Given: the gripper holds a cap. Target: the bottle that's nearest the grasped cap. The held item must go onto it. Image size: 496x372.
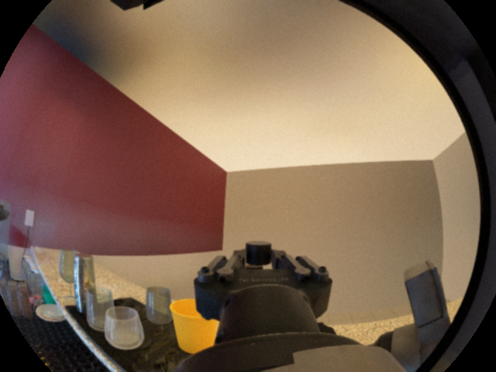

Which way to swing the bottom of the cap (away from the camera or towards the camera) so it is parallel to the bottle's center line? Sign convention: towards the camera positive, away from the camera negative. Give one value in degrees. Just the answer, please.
8

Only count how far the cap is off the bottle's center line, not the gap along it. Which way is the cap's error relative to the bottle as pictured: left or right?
Right

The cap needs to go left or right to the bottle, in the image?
Left
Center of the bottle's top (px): [251, 265]
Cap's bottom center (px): [258, 262]
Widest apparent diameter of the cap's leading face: 26 px
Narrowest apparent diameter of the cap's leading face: 7 px
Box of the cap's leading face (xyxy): [245, 258, 270, 265]
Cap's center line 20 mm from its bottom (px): [258, 246]
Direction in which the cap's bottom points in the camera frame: [-0.02, 0.99, -0.13]
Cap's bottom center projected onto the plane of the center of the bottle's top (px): [258, 266]
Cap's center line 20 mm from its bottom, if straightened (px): [258, 245]
